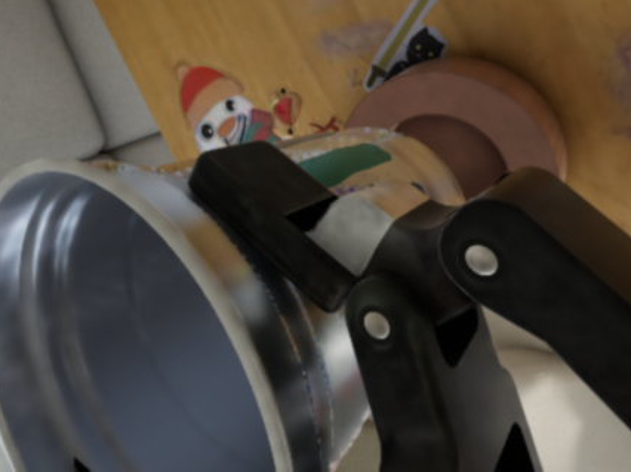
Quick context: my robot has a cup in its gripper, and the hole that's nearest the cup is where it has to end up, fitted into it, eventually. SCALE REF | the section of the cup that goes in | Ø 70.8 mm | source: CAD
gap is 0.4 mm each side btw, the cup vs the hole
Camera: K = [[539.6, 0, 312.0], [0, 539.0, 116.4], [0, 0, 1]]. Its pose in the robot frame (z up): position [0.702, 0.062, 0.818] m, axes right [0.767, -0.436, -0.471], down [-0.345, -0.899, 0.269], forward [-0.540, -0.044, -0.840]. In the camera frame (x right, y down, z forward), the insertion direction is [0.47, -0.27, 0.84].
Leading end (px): x=385, y=214
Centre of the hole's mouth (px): x=437, y=180
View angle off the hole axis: 27°
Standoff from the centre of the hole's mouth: 83 mm
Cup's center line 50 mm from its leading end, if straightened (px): x=325, y=284
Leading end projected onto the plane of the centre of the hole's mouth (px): x=443, y=145

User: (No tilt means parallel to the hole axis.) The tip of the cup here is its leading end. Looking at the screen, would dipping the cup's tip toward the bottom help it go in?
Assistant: No

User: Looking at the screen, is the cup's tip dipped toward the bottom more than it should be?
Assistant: Yes

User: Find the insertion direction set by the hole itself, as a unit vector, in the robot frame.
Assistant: [0.00, 0.00, -1.00]

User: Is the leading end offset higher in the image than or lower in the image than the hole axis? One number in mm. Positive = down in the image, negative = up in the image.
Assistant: -20

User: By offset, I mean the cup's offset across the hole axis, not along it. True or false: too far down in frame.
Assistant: False

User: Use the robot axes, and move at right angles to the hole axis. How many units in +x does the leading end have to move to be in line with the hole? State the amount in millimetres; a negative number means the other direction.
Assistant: -11

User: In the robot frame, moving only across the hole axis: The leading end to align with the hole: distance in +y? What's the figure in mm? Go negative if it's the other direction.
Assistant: -16

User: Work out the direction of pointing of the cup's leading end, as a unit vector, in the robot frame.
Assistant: [0.05, -0.15, -0.99]

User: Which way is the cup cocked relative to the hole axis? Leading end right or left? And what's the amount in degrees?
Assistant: Right, 7°

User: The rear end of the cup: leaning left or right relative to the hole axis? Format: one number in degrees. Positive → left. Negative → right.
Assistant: +7
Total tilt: 9°
